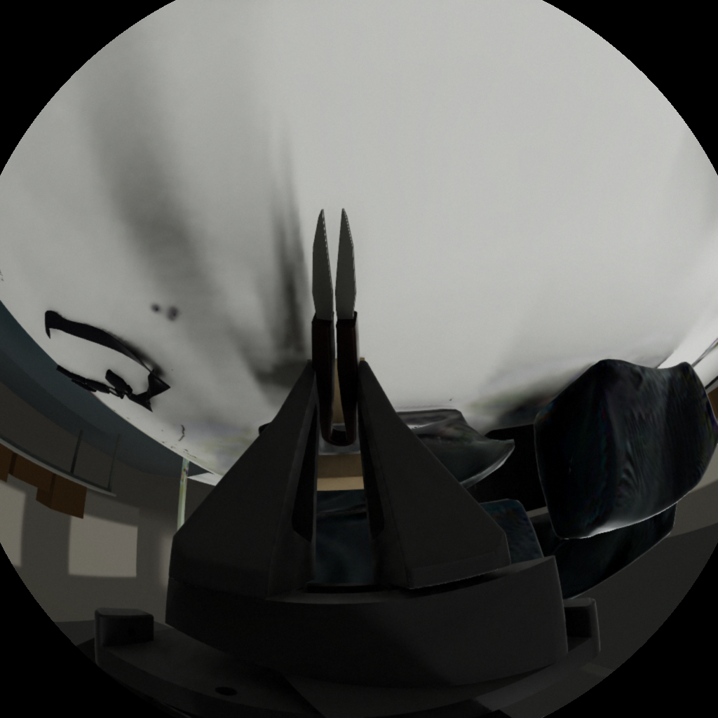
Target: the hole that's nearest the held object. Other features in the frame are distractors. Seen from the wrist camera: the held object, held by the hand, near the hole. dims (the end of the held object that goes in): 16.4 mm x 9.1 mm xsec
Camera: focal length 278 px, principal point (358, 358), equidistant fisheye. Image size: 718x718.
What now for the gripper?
Swing the held object's rear end 10° nearer to the camera, pivoting on its leading end. Roll it 9° anticlockwise, as seen from its rear end. Shift the held object 2 mm further from the camera. Then guide it straight in.
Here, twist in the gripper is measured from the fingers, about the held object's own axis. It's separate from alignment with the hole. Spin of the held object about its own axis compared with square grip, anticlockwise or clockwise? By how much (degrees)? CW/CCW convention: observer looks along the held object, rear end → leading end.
clockwise, 8°
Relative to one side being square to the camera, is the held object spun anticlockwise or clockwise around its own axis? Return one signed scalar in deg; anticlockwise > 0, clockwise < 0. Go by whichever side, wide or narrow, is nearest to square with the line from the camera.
-10
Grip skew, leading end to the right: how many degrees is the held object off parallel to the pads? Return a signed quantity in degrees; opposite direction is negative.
0
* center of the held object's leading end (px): (340, 440)
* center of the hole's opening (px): (339, 438)
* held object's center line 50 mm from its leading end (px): (336, 371)
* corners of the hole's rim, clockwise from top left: (318, 426), (360, 424), (362, 451), (318, 452)
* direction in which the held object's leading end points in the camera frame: [-0.03, 0.72, 0.69]
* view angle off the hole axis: 19°
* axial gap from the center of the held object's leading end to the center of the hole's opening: 4 mm
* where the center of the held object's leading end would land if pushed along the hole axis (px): (340, 442)
